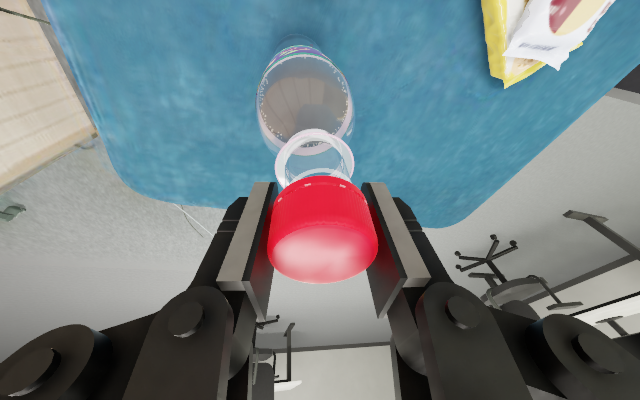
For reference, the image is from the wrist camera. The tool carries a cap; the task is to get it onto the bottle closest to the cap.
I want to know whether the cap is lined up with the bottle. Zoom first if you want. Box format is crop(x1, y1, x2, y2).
crop(250, 120, 420, 290)
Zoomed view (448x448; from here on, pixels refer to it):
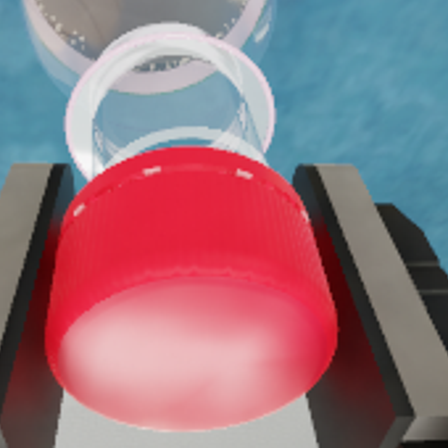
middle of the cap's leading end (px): (185, 248)
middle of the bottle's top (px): (184, 203)
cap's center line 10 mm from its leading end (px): (189, 312)
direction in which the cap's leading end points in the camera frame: [-0.05, -0.65, 0.76]
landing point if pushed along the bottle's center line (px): (178, 203)
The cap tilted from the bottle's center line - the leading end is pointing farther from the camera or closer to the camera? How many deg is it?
3 deg farther
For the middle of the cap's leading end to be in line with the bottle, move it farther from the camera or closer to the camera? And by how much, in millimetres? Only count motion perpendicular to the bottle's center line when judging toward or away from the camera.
0.1 mm farther
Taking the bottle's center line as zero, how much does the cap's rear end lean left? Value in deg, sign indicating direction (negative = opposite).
3
